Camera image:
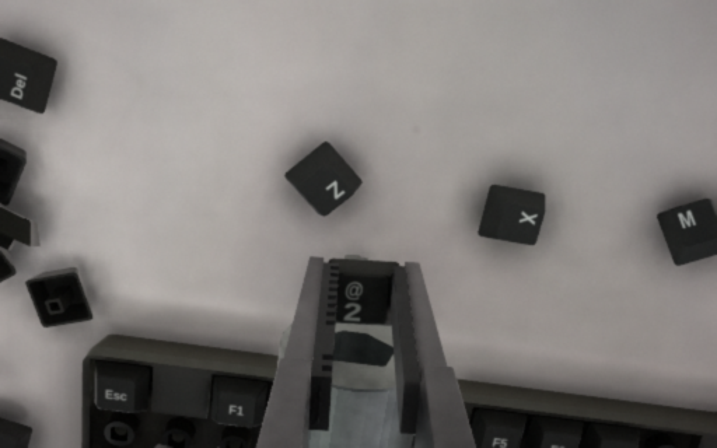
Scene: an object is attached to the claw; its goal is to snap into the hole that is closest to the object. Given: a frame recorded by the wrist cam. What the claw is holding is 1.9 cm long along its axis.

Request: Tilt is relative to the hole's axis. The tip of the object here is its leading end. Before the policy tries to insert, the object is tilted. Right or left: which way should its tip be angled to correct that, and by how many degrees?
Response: Left, 4.4 degrees
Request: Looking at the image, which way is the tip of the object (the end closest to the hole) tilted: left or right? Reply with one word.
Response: right
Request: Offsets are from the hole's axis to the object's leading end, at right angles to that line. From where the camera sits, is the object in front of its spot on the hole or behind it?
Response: in front
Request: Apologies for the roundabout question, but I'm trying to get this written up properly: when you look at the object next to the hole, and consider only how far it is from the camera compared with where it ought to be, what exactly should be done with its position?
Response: Move it farther from the camera
